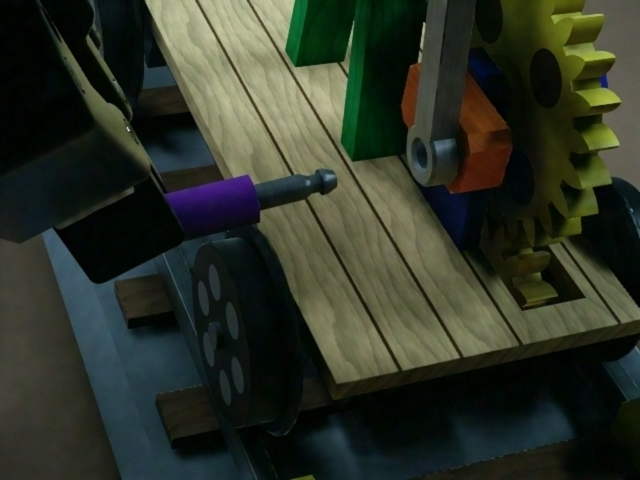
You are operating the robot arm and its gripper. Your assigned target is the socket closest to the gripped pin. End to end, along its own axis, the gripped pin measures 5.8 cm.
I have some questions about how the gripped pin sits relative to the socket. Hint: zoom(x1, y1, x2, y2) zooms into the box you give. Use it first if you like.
zoom(190, 30, 480, 320)
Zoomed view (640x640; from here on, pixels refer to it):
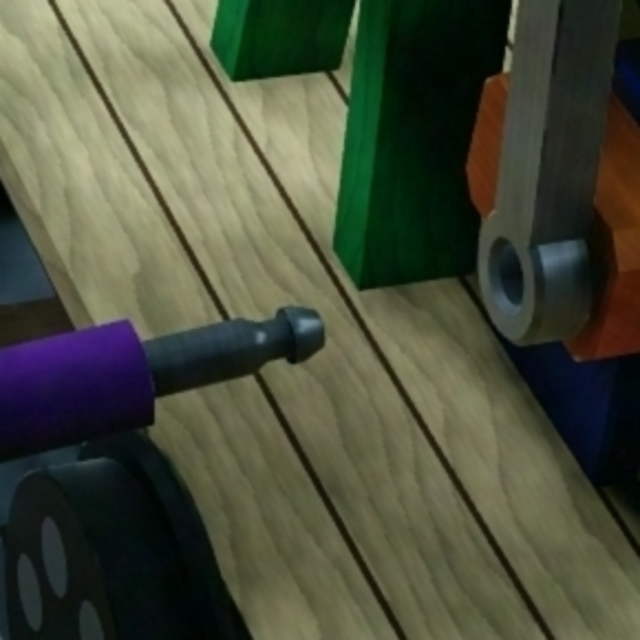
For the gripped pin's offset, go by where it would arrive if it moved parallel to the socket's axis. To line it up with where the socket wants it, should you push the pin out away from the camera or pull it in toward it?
Pull in
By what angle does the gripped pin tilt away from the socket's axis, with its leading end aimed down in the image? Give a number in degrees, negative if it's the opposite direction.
-4.0
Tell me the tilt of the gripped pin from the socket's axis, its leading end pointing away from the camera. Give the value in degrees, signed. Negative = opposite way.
-3.7
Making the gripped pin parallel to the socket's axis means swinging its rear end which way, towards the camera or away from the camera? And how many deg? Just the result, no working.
Towards, 3.7°
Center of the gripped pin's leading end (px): (318, 328)
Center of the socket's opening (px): (506, 275)
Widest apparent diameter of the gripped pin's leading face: 51 px
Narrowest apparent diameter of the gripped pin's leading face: 15 px
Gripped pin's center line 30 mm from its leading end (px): (40, 396)
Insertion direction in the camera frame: [0.93, -0.17, 0.34]
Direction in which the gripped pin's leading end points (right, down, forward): [0.93, -0.24, 0.27]
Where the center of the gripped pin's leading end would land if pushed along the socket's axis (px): (500, 298)
